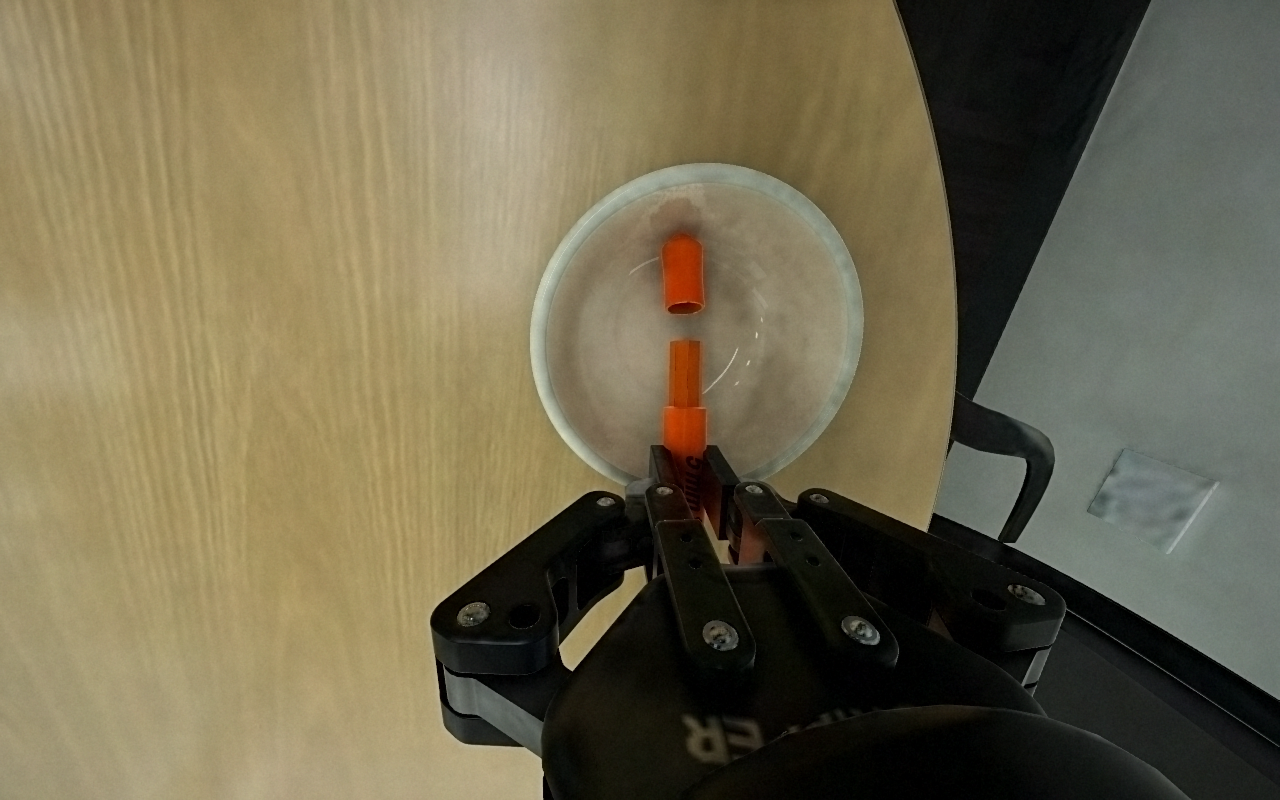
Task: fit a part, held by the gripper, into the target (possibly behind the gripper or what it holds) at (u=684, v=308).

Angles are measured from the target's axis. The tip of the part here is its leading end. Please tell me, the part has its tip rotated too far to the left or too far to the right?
Too far to the right.
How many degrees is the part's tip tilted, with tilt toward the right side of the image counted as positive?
4°
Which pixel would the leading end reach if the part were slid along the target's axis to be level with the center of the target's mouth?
x=684, y=300
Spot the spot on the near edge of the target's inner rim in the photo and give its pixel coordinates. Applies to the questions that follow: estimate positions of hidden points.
x=684, y=302
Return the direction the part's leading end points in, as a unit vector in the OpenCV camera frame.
[0.01, -1.00, -0.05]
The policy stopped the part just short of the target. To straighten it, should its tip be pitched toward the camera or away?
Its tip should be pitched away from the camera.
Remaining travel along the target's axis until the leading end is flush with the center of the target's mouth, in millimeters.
17.7 mm
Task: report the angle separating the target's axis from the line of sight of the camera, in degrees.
71
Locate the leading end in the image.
x=686, y=341
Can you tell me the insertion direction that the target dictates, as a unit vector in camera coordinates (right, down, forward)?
[-0.03, -0.99, 0.12]
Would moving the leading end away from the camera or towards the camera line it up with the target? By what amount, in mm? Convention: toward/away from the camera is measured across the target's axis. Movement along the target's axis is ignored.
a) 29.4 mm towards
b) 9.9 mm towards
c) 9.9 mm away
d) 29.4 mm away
c
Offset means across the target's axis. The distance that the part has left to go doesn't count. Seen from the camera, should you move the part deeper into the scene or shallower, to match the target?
Deeper
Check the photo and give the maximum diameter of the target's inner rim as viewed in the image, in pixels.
34
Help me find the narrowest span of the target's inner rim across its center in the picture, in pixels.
11
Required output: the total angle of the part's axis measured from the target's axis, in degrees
10
